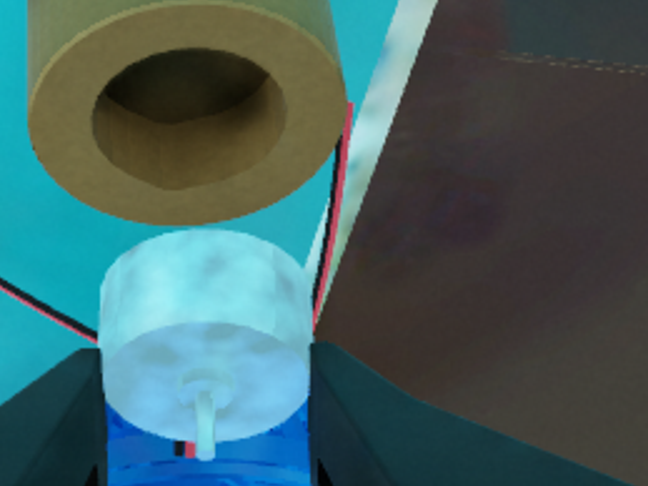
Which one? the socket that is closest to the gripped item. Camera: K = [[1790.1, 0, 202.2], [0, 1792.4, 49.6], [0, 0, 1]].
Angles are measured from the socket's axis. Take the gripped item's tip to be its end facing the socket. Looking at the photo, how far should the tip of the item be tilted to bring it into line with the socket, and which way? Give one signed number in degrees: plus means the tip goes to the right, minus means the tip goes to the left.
-4°
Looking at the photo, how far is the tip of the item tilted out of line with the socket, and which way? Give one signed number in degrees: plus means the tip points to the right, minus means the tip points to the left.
4°
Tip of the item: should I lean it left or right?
Left.
